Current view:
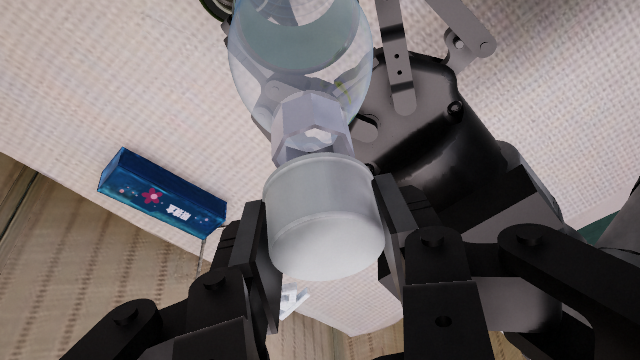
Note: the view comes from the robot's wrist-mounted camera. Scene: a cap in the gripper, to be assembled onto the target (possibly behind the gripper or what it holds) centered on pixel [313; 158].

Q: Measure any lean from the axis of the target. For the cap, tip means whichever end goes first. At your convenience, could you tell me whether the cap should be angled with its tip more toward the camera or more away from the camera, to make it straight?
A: Away
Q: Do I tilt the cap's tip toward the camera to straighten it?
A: No.
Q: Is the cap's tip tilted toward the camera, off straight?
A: Yes.
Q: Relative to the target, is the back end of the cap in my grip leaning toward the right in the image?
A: Yes
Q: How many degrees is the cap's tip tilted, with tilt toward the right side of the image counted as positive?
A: -2°
